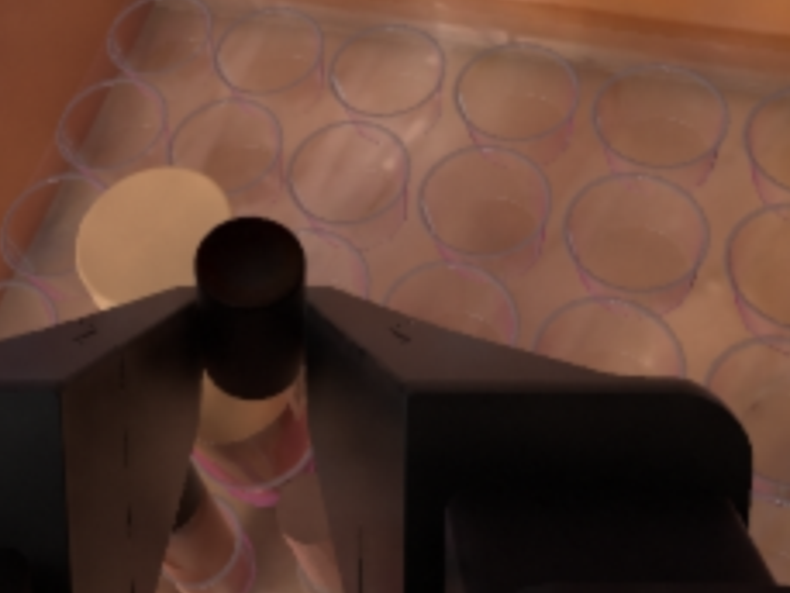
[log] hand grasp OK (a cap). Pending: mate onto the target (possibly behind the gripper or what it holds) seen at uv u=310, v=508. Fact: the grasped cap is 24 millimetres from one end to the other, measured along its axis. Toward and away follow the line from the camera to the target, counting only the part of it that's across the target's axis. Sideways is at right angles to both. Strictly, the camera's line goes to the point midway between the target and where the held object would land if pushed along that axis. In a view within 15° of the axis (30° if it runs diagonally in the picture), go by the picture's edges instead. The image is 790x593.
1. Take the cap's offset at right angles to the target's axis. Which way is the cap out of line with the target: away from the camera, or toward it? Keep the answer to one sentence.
It is out of line away from the camera.
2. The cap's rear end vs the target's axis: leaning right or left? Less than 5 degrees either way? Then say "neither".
Right
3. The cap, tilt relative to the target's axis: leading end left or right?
Left
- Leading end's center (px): (253, 355)
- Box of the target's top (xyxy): [276, 473, 344, 544]
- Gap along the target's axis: 35 mm
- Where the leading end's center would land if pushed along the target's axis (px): (303, 457)
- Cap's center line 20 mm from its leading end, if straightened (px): (218, 284)
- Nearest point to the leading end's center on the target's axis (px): (260, 410)
